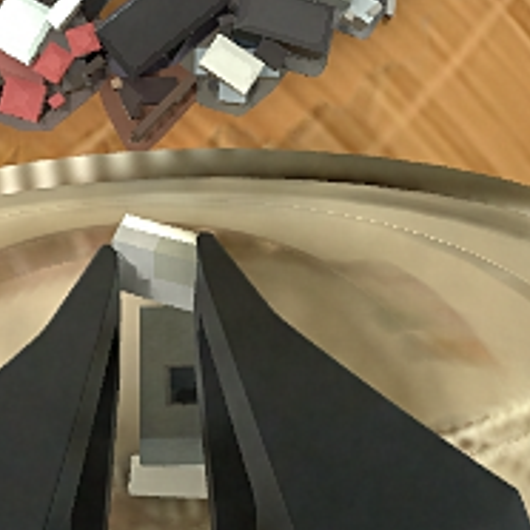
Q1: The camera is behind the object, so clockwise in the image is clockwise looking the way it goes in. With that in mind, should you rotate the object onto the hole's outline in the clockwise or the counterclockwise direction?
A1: Rotate it in the counterclockwise direction.
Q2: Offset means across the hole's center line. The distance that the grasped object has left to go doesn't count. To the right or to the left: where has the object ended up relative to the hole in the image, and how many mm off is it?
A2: To the left, 12.0 mm
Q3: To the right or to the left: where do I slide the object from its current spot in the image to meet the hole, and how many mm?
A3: To the right, 12.0 mm
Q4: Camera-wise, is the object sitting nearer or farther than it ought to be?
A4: farther
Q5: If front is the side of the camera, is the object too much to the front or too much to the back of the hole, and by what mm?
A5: Too much to the back, 1.7 mm.
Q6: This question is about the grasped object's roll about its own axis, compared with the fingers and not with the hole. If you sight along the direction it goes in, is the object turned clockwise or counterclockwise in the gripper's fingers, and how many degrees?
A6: Clockwise, 20 degrees
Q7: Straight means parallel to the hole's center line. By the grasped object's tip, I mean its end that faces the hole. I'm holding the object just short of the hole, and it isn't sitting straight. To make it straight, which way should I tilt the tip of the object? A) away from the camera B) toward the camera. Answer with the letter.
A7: B
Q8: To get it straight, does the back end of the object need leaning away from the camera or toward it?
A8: Away from the camera
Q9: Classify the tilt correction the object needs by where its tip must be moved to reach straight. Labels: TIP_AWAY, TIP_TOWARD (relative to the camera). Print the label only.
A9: TIP_TOWARD
